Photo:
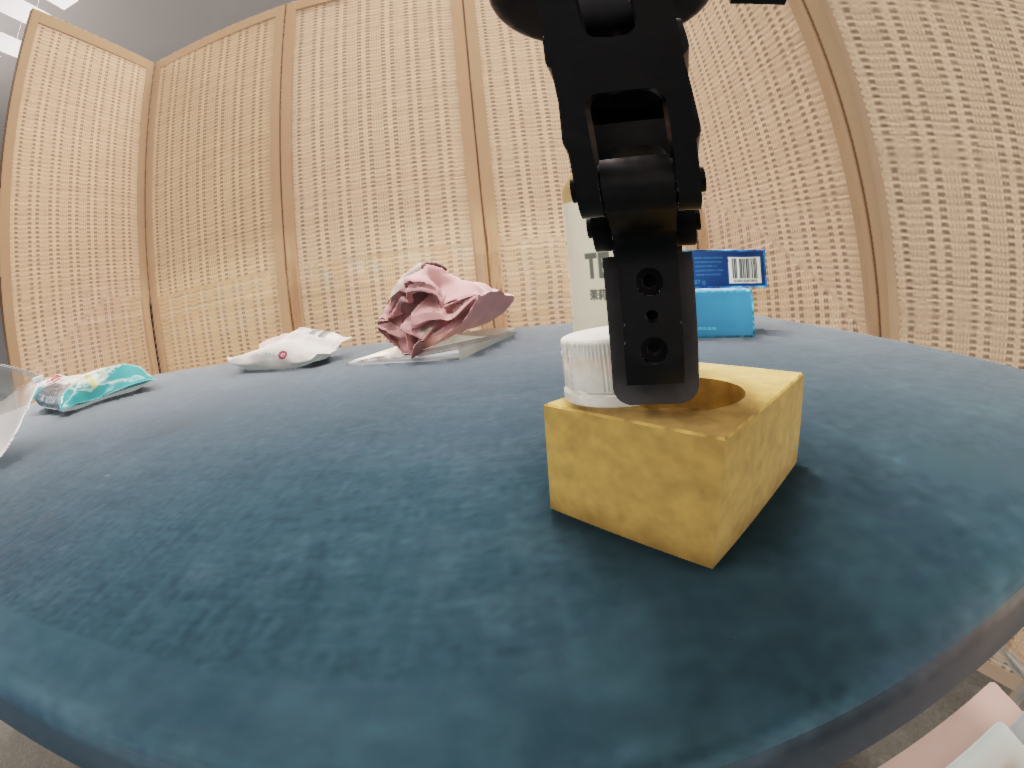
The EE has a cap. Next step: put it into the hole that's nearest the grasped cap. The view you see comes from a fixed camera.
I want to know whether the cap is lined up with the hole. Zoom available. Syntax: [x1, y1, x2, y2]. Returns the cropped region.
[460, 210, 860, 610]
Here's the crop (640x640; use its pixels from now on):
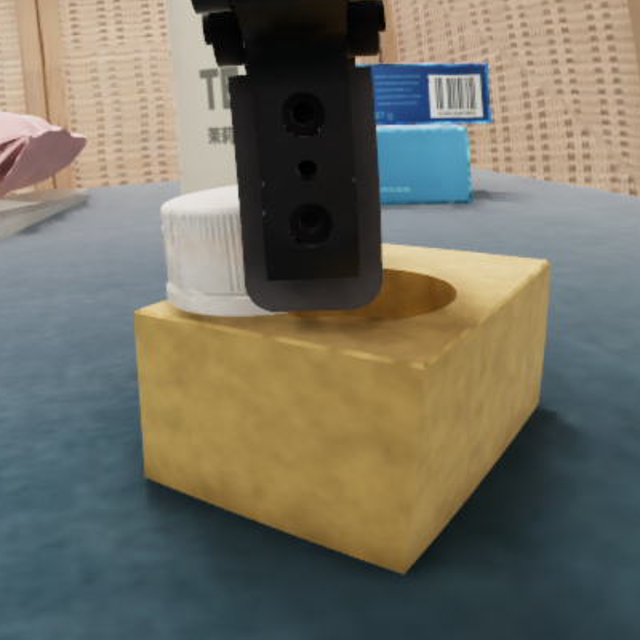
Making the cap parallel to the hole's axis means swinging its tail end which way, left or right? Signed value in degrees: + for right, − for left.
4
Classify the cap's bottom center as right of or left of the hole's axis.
left
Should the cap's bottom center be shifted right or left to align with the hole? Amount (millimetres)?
right, 17 mm
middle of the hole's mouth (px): x=353, y=290
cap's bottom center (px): x=265, y=287
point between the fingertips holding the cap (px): x=312, y=240
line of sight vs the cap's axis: 76 degrees
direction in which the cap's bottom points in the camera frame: [0.15, 0.97, 0.20]
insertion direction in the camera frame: [0.09, 0.97, 0.22]
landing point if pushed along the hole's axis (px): x=265, y=295
